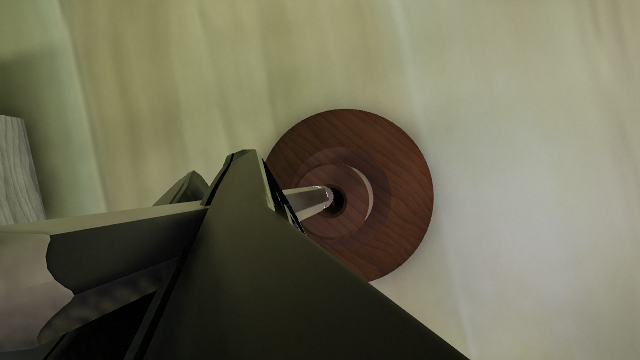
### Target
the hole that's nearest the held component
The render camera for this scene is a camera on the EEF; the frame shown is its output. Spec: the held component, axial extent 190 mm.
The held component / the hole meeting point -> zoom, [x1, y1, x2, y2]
[270, 150, 370, 250]
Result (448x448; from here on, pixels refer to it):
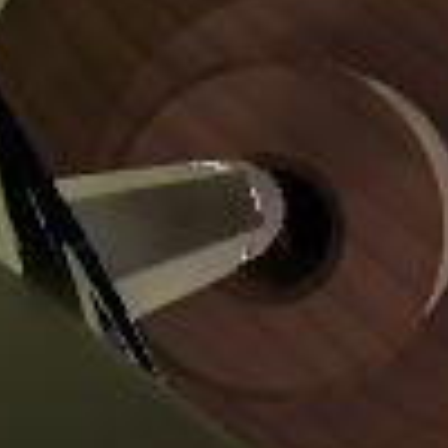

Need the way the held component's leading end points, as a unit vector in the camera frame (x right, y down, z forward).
[0.12, -0.01, 0.99]

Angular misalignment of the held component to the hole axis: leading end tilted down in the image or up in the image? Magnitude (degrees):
0°

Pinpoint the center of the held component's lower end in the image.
(240, 208)

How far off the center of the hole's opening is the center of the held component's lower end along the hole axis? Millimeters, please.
Can't tell exactly when looking along the axis: roughly 0 to 5 mm. A look from the side would settle it.

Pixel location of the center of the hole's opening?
(269, 229)

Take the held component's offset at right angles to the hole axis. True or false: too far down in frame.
False

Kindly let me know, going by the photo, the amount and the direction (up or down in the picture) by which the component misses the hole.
Up, 1.5 mm

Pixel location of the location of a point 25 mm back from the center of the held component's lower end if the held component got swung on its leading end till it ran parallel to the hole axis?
(196, 217)

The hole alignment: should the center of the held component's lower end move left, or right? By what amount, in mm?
2.1 mm right

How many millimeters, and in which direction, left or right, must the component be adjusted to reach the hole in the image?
2.1 mm, right

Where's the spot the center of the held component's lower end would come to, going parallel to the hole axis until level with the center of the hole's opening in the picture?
(241, 208)

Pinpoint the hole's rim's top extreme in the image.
(269, 159)

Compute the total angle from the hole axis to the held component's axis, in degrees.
0
